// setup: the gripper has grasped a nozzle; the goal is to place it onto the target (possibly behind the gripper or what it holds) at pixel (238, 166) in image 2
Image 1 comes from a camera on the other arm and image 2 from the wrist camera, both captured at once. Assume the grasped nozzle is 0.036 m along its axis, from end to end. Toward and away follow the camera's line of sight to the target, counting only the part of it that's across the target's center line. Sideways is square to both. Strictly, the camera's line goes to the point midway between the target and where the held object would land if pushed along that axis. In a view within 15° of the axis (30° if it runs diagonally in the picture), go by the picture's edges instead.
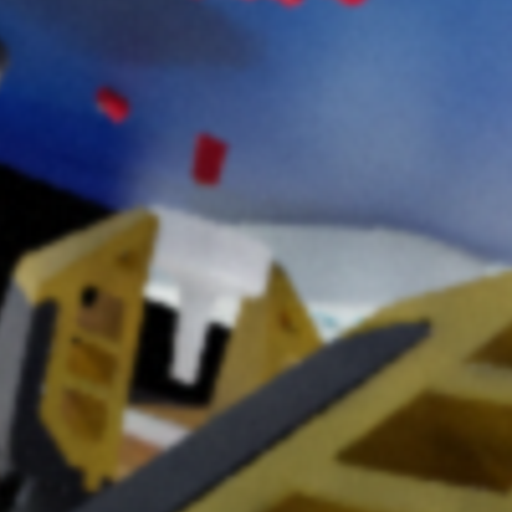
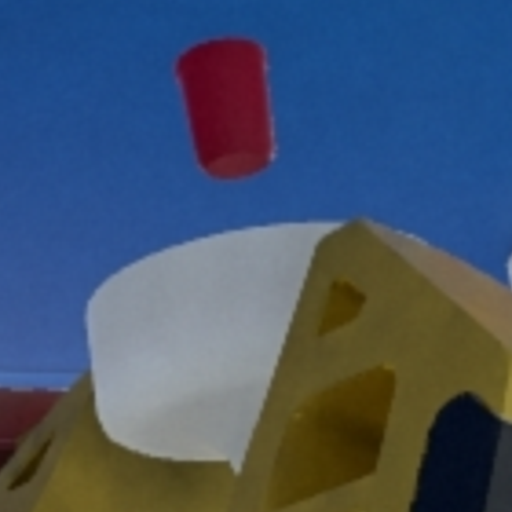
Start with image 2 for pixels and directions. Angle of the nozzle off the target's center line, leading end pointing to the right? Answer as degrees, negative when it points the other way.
1

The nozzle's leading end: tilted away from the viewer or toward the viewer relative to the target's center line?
away

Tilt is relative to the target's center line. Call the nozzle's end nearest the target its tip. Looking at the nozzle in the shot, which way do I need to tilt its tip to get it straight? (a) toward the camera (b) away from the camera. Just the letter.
a

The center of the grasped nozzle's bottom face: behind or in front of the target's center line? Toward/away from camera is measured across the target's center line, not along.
behind

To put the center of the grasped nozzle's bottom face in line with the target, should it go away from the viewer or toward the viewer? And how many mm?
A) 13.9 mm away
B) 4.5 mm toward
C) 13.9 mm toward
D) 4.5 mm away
B
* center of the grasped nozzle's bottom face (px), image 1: [209, 230]
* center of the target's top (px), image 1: [203, 183]
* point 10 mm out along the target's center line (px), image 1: [195, 224]
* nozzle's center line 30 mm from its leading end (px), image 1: [186, 355]
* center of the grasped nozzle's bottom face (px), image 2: [264, 293]
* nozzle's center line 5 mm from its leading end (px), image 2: [271, 346]
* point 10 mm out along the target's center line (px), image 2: [255, 271]
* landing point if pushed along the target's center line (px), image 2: [246, 184]
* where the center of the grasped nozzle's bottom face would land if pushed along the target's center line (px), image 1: [218, 186]
